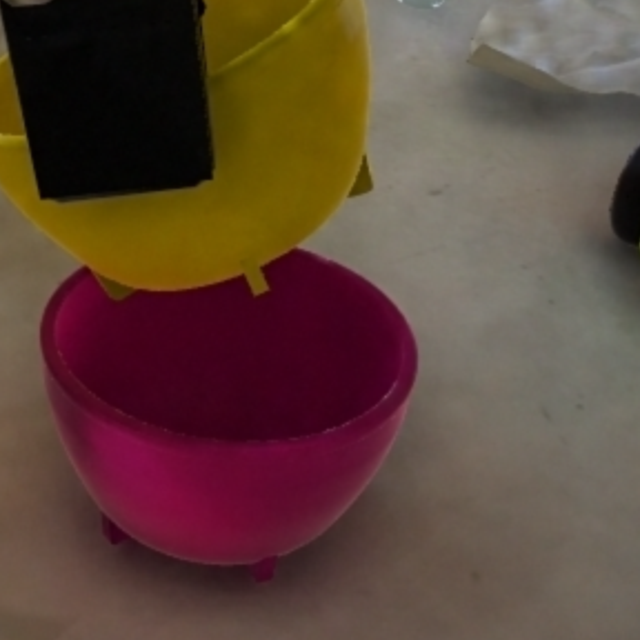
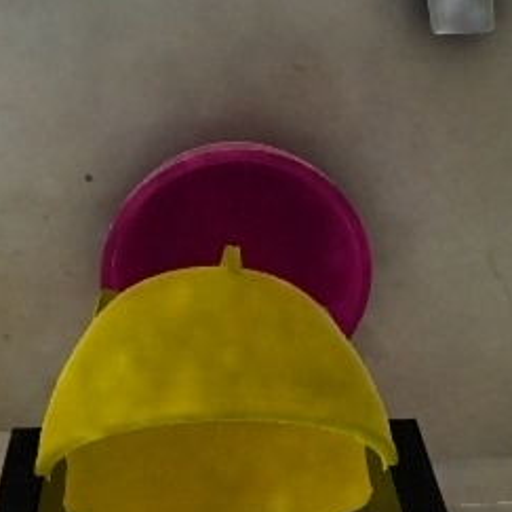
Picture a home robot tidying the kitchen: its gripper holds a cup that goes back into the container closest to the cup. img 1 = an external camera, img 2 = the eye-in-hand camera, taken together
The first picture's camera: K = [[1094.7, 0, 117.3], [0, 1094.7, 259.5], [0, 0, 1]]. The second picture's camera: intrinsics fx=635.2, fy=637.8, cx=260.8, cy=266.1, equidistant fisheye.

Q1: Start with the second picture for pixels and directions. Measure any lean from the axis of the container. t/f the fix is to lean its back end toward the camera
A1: true
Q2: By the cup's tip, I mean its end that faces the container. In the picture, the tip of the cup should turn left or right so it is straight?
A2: left
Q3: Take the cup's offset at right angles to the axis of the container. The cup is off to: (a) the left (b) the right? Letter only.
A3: a
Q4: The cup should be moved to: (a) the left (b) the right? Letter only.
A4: b
